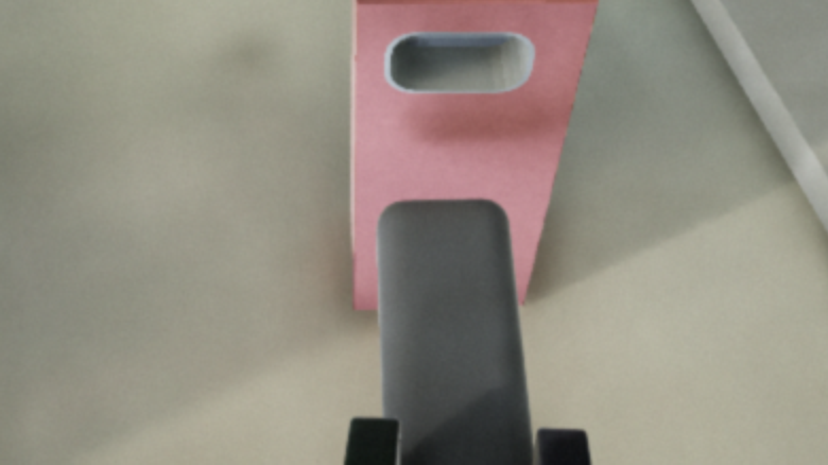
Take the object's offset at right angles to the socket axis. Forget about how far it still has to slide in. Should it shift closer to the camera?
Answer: Yes
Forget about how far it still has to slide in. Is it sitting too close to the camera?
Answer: No
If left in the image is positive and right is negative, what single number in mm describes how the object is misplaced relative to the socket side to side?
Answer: +5.7 mm
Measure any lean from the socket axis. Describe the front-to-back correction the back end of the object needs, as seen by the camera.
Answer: Leaning toward the camera
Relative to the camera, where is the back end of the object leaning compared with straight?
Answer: Away from the camera
